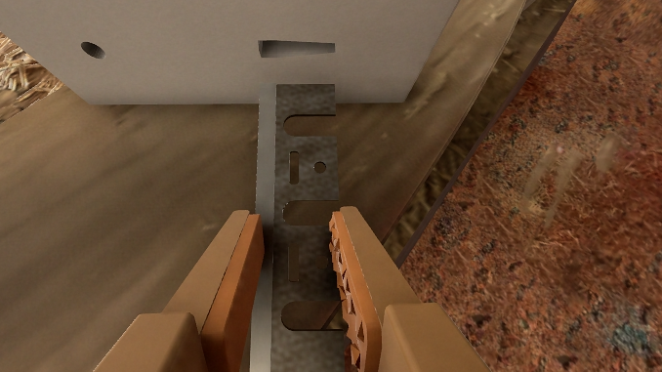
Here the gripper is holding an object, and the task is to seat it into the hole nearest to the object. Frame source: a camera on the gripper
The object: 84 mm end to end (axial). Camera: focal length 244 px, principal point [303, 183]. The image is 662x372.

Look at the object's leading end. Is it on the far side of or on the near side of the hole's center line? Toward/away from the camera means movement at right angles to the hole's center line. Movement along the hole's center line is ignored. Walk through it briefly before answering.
Leading end at [297, 85], hole at [297, 49]
Gap along the axis ≈ 22.0 mm
Pushed straight in, it lands at [297, 38]
Its miss has a component of 10.8 px to the near side
Scale that way ≈ 2.42 px/mm
Offset = 10.8 / 2.42 = 4.5 mm
So: near side
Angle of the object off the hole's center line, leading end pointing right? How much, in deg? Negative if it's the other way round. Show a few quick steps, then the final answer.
Leading end at [297, 85]
50 mm back along its center line: [297, 240]
If it were straight, that would be at [295, 238]
The difference has a component of 1.2 px right
At about 3.69 px/mm, that's 1.2 / 3.69 = 0.3 mm
Its tail end leans asin(0.3 / 50) = 0° that way
So: 0
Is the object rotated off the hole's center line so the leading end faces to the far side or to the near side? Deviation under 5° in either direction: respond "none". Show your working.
If it were straight, the object would be seen about 46° from end-on
It's seen about 56° from end-on
Its tail end leans 56 - 46 = 10° to the far side, so its leading end points to the near side
So: near side
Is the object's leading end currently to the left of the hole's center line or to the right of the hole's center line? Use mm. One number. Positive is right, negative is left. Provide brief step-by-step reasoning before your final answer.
Leading end at [297, 85], hole at [297, 49]
Gap along the axis ≈ 22.0 mm
Pushed straight in, it lands at [297, 38]
Its miss has a component of 0.0 px right
Scale that way ≈ 2.68 px/mm
Offset = 0.0 / 2.68 = 0.0 mm
So: 0.0
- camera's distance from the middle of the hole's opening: 10.6 cm
